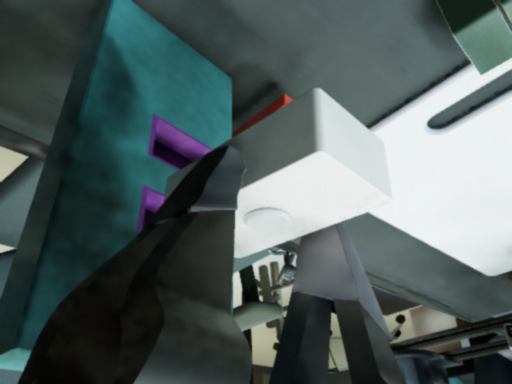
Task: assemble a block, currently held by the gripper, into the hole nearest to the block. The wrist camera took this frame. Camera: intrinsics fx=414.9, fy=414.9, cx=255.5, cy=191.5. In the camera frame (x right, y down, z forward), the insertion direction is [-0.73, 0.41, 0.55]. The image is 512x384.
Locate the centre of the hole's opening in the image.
(182, 228)

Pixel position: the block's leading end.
(201, 220)

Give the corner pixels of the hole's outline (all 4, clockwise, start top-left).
(147, 189), (216, 221), (215, 264), (141, 236)

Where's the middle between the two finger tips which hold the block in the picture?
(275, 183)

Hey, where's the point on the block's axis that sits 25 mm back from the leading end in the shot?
(246, 199)

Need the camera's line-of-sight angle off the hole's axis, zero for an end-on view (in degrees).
45.5

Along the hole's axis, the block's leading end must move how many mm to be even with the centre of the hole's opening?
19.3 mm

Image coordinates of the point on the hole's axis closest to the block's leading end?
(212, 210)

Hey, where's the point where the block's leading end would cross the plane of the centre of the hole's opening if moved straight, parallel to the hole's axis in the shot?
(171, 237)

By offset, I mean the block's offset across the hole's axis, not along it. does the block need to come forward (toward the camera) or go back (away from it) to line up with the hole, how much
back, 8.4 mm

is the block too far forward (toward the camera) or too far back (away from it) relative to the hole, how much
too far forward, 8.4 mm

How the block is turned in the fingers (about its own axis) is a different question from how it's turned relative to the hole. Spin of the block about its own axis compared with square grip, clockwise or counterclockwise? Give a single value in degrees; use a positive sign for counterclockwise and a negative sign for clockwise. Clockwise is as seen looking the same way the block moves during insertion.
6.8

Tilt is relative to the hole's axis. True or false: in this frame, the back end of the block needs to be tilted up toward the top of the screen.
True

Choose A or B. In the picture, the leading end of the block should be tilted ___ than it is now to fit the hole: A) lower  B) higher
A

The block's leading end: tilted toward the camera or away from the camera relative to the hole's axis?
Away

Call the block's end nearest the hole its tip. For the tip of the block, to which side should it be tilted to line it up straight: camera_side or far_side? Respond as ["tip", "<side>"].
["tip", "camera_side"]
